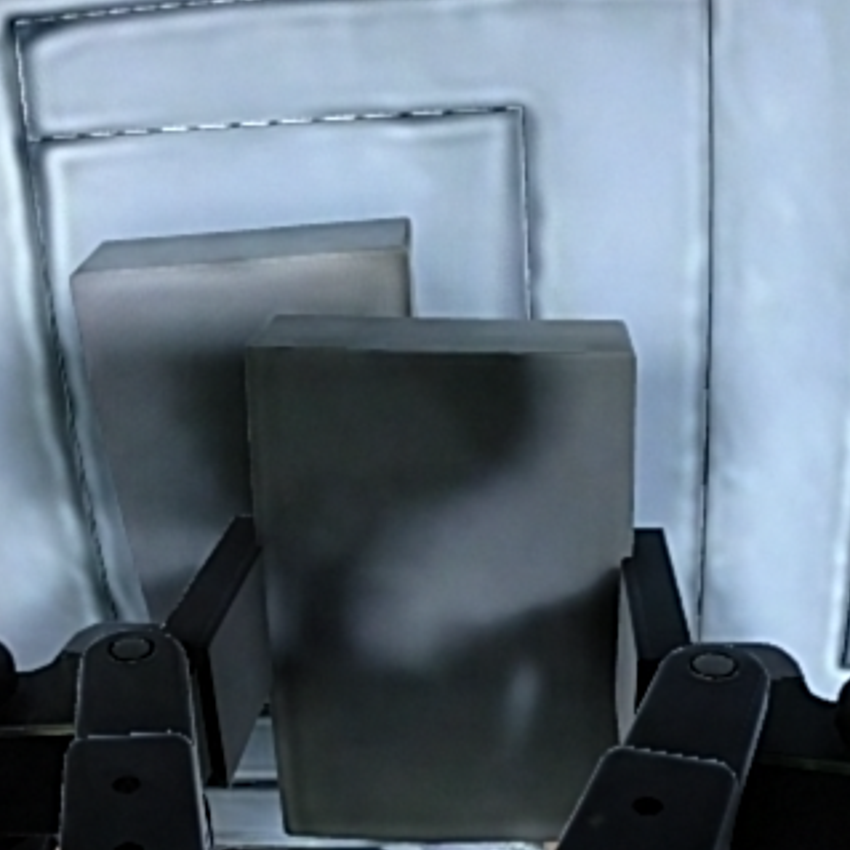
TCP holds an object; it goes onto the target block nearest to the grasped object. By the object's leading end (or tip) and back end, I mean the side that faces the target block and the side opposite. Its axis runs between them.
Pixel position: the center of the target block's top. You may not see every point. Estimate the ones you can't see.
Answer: (266, 506)
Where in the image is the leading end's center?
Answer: (452, 569)
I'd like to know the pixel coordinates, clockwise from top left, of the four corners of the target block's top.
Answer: (64, 267), (408, 247), (448, 701), (159, 706)
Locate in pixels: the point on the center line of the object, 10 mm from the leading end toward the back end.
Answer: (448, 600)
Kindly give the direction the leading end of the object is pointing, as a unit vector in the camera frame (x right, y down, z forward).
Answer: [0.03, -0.15, 0.99]
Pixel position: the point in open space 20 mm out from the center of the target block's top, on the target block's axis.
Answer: (247, 577)
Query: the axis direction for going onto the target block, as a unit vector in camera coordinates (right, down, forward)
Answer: [-0.04, -0.26, 0.96]
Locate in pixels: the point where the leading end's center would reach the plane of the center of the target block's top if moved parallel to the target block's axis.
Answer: (452, 528)
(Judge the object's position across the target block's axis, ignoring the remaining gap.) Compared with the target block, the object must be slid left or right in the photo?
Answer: Left
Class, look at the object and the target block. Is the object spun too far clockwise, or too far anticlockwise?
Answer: clockwise
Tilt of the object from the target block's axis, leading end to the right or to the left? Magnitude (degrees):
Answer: 5° right
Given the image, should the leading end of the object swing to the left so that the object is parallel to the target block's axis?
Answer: Yes
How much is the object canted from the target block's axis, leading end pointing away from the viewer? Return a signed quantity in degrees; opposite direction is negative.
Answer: 6
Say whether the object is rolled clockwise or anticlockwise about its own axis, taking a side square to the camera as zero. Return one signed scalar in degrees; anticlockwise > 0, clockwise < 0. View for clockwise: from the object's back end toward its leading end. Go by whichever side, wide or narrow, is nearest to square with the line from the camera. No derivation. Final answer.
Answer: 9
